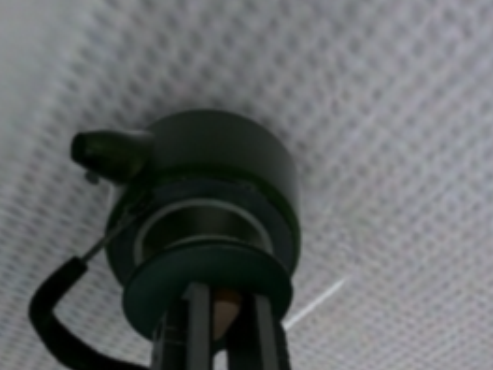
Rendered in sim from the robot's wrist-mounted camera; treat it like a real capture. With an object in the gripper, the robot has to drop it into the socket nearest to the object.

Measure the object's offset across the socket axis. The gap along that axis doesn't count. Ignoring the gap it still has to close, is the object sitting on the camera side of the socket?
Yes
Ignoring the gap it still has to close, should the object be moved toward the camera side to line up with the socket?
No
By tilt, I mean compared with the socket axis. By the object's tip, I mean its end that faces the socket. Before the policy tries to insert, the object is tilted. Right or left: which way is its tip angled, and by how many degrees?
Left, 5.0 degrees
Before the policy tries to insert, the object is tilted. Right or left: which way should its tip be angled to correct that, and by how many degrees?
Right, 5.0 degrees
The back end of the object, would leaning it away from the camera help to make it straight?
No
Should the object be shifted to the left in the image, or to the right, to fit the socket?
It should be shifted to the left.
